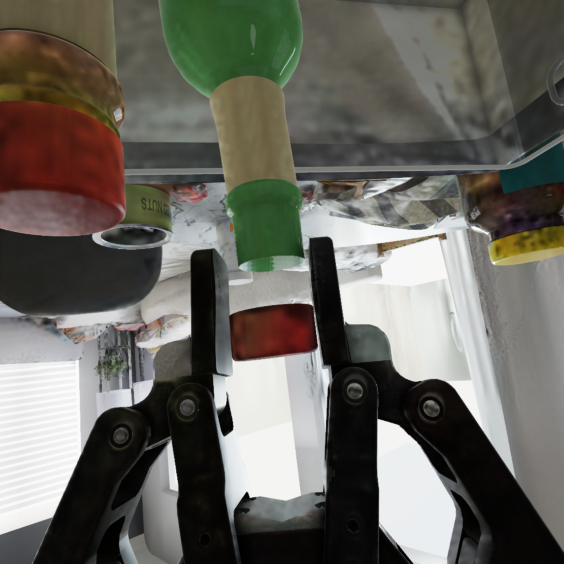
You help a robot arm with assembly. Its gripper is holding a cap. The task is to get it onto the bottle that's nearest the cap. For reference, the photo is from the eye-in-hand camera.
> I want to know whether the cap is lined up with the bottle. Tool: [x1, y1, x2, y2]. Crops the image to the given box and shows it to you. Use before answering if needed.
[160, 200, 370, 410]
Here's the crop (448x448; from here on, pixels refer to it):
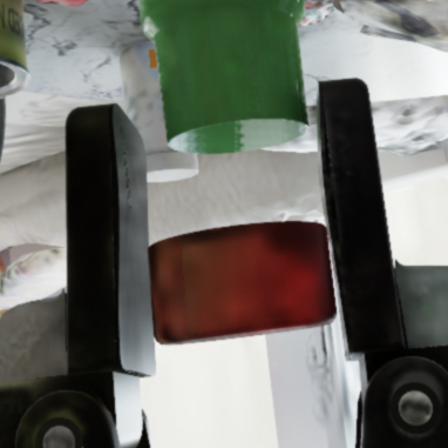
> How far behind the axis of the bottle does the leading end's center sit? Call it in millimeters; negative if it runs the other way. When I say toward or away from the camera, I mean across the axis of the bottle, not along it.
-8.7
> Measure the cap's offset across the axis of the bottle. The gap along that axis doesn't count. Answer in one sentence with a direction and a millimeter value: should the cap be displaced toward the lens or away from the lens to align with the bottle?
It should be displaced 8.7 mm away from the lens.
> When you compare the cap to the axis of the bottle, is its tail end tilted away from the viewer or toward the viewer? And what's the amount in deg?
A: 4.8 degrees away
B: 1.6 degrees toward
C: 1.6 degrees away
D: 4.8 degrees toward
B
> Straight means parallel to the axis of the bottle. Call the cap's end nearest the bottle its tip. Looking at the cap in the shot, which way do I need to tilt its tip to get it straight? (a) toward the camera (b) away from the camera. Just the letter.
a
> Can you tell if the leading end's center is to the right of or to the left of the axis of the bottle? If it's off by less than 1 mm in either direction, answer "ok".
Left
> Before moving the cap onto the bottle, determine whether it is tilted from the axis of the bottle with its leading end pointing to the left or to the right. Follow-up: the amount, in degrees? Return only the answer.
Left, 0.4 degrees
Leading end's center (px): (237, 238)
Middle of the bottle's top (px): (238, 137)
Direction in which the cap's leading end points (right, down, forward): [-0.12, -0.97, 0.21]
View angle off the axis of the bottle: 77.0 degrees
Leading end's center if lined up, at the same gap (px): (251, 243)
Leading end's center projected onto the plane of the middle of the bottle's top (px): (224, 125)
